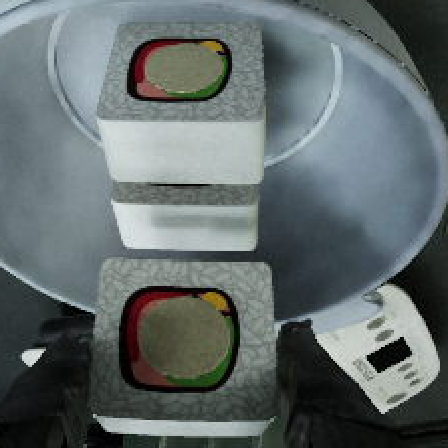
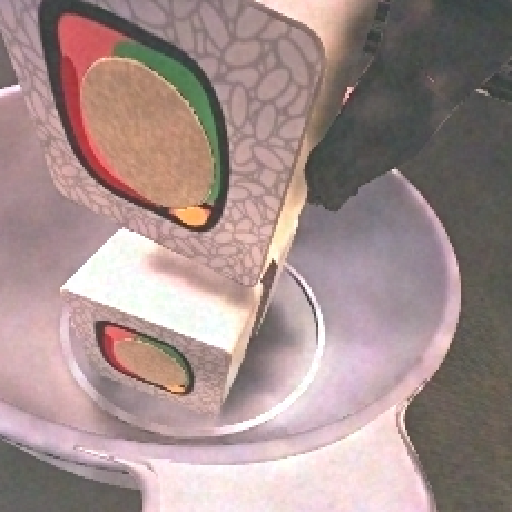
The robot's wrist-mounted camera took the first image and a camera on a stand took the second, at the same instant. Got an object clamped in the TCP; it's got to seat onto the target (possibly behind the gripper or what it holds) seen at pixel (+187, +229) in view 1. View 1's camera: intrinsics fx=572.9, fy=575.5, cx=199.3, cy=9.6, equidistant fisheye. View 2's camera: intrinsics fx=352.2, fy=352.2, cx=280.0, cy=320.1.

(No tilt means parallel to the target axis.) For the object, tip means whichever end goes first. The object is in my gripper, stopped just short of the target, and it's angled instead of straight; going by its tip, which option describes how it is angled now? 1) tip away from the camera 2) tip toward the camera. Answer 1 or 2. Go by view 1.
2

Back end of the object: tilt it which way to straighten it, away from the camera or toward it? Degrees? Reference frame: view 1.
Toward the camera, 5°

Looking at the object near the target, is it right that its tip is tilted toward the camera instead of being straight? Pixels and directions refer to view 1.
Yes

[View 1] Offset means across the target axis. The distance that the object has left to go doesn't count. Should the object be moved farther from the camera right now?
Yes

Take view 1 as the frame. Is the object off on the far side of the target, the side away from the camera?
No

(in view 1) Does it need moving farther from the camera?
Yes.

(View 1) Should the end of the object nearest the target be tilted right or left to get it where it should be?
right

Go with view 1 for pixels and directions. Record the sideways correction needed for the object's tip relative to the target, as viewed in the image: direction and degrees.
Right, 3°
